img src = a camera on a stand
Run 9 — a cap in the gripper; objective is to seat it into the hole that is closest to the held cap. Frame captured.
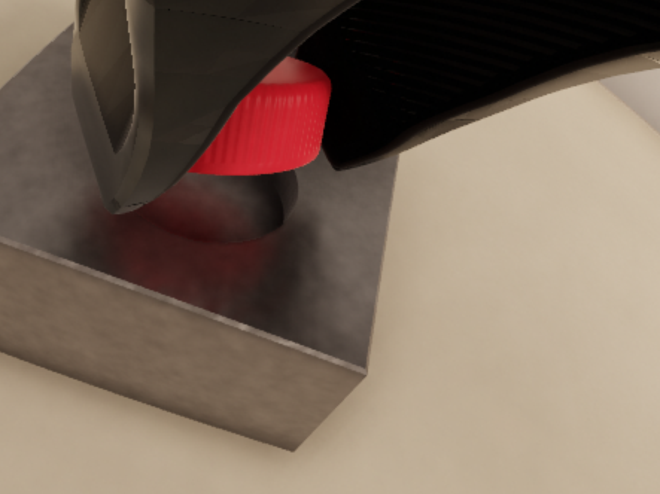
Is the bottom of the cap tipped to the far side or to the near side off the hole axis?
near side

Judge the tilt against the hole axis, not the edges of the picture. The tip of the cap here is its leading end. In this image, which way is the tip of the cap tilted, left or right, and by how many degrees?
Right, 13 degrees

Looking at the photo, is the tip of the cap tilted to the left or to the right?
To the right.

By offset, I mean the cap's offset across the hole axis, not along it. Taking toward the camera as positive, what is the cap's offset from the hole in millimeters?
1.6 mm

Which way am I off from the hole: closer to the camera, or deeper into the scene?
Closer to the camera.

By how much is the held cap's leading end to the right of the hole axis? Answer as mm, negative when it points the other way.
-0.1

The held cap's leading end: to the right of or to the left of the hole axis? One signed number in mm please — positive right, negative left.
-0.1
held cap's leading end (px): x=217, y=137
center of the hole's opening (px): x=207, y=168
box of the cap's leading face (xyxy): [114, 109, 318, 176]
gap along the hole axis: 7.8 mm
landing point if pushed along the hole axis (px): x=204, y=174
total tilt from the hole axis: 23 degrees
